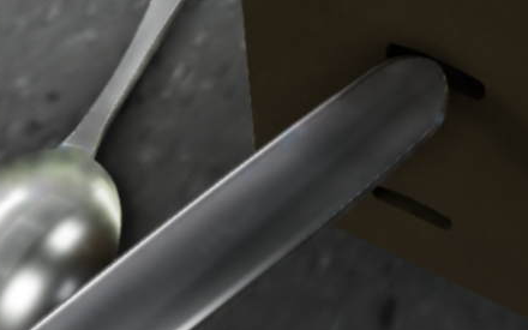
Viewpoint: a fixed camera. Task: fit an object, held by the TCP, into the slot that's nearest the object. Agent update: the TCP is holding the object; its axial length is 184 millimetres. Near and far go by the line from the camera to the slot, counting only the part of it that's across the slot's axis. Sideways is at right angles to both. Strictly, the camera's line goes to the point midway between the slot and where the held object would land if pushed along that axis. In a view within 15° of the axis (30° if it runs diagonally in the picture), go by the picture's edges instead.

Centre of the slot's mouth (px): x=435, y=70
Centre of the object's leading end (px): x=438, y=68
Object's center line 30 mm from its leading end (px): x=214, y=250
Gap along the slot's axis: 1.1 mm
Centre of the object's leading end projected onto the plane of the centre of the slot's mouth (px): x=442, y=61
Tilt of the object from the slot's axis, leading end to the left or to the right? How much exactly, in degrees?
Right, 19°
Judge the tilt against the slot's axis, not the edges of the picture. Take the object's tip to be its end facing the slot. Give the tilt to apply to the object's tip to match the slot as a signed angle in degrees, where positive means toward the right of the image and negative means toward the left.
-19°
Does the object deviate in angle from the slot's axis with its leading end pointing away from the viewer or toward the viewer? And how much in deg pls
Toward, 15°
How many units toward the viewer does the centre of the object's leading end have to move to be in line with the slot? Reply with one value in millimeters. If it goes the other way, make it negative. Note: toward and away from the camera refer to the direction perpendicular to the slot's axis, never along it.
-2.4
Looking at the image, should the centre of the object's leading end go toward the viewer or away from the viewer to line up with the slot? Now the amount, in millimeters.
Away, 2.4 mm
